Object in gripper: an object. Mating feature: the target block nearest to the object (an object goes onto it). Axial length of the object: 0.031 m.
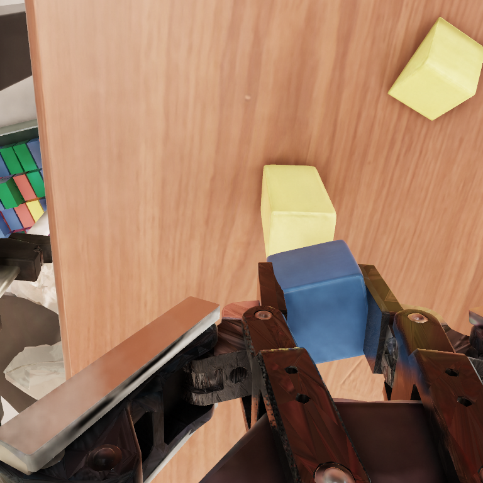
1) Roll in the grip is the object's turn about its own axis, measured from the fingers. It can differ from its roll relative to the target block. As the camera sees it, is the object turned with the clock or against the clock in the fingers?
against

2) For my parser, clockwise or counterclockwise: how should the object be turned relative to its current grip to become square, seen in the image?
clockwise

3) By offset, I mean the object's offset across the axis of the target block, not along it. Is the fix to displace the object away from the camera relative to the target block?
Yes

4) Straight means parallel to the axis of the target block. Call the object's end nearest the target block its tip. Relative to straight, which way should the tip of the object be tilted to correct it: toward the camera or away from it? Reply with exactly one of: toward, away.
toward

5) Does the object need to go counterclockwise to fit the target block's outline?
No
